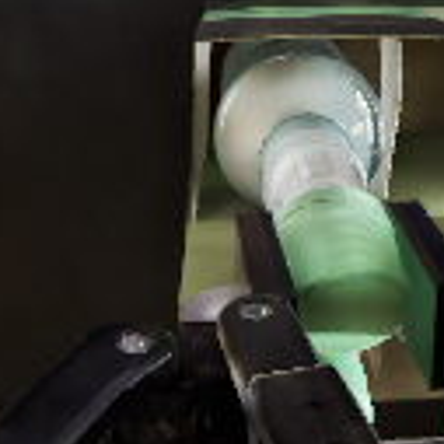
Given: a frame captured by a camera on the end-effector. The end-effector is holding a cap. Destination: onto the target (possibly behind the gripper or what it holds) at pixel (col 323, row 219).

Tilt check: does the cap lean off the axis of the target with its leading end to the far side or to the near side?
Near side
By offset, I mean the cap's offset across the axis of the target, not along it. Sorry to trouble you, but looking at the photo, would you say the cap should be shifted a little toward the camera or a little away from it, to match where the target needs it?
away
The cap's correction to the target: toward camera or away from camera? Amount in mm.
Away from camera, 2 mm.
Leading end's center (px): (326, 231)
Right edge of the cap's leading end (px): (385, 215)
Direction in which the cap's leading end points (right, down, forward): [-0.07, -0.64, 0.77]
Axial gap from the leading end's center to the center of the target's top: 11 mm
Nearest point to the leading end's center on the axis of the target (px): (328, 238)
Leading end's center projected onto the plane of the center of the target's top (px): (321, 212)
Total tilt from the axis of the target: 24°
